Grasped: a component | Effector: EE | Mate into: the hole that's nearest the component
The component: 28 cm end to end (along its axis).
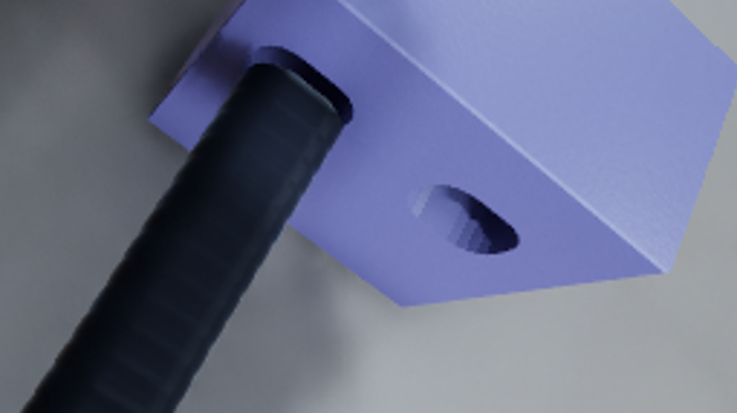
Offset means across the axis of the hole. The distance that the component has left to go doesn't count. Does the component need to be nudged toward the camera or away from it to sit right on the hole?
Toward it
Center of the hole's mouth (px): x=297, y=91
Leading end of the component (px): x=292, y=100
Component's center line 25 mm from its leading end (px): x=246, y=175
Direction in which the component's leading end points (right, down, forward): [0.50, -0.80, 0.33]
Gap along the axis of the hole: 1 mm
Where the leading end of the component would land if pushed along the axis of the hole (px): x=293, y=98
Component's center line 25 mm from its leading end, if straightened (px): x=245, y=176
